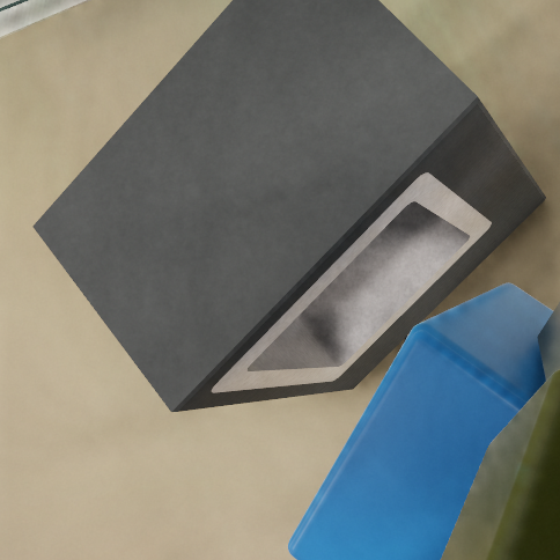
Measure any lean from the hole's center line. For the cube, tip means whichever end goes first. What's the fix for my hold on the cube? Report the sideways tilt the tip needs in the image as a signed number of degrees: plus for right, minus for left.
12.1°
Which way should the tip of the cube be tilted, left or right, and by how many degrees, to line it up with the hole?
Right, 12.1 degrees
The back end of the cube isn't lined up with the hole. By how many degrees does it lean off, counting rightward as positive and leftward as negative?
+12.1°
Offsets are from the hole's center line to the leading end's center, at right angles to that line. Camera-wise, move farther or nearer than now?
Farther
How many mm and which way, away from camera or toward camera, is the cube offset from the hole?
27.5 mm toward the camera.
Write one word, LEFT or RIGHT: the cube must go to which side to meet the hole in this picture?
RIGHT
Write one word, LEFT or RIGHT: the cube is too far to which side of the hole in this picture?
LEFT
